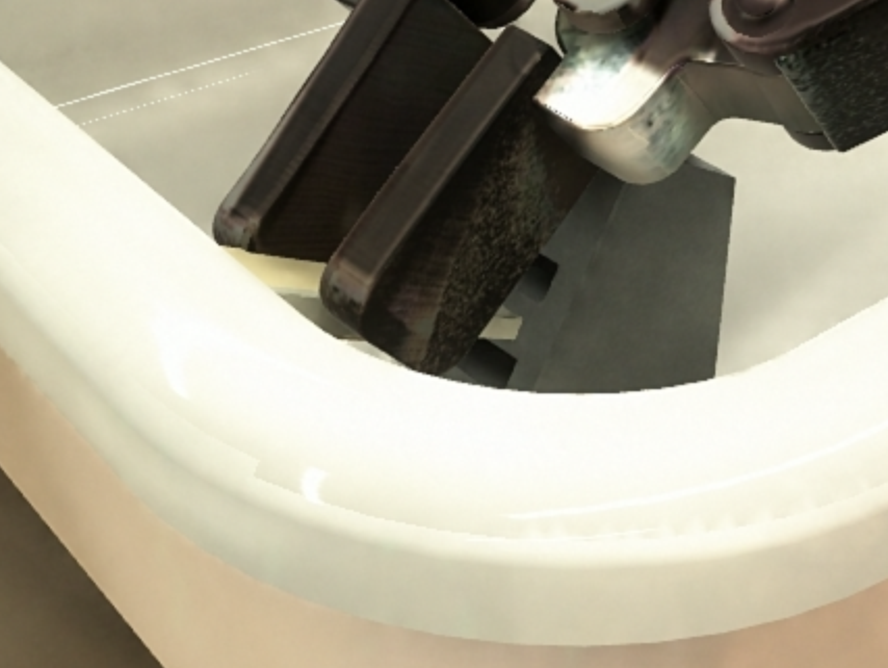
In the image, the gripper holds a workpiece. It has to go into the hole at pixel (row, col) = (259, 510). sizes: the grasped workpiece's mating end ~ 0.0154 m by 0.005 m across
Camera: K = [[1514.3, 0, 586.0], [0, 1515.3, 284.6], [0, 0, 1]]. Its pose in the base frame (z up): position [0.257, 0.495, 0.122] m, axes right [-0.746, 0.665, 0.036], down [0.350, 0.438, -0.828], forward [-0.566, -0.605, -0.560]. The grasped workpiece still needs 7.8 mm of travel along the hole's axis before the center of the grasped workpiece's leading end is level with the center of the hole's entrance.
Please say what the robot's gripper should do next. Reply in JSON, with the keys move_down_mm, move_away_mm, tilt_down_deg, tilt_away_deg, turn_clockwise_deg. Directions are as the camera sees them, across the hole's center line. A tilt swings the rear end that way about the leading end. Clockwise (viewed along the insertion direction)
{"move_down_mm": -7.2, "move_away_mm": 4.2, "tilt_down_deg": -1, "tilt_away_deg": 8, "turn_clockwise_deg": 3}
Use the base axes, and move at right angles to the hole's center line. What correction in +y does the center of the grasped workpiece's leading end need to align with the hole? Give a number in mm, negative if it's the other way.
-6.4
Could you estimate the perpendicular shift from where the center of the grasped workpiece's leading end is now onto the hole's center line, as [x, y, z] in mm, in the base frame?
[-2.6, -6.4, 4.7]
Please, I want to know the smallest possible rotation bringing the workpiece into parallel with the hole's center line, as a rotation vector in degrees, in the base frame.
[4, 2, -7]
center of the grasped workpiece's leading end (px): (485, 310)
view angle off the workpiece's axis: 35.2°
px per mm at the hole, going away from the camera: 5.4
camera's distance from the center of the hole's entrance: 20.5 cm
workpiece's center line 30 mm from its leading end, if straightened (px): (306, 286)
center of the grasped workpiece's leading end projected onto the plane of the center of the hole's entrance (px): (525, 315)
